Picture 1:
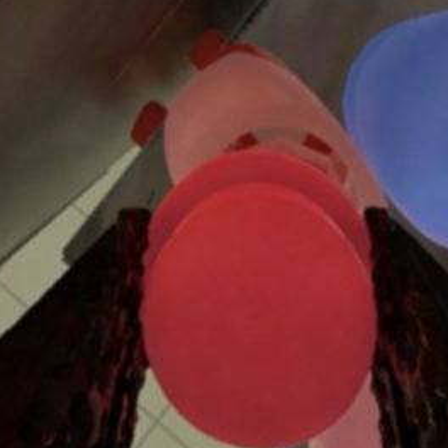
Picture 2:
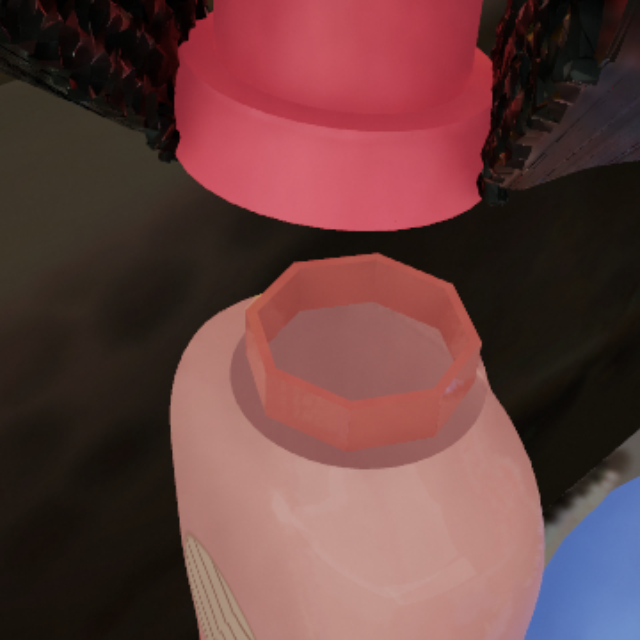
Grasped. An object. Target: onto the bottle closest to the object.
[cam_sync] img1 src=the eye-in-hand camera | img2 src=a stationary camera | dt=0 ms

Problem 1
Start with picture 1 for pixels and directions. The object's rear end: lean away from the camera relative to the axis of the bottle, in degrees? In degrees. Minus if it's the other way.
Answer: -7
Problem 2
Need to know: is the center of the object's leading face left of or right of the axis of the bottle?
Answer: left
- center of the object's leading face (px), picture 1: x=257, y=265
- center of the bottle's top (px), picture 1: x=280, y=217
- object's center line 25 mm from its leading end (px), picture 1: x=258, y=315
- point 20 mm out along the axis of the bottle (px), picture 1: x=284, y=252
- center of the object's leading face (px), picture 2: x=338, y=148
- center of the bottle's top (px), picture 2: x=364, y=325
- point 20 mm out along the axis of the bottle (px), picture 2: x=374, y=200
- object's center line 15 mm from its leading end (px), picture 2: x=348, y=20
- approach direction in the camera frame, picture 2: [-0.16, 0.68, 0.71]
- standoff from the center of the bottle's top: 26 mm
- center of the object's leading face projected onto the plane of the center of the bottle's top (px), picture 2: x=329, y=320
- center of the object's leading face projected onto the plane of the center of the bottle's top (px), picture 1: x=257, y=216
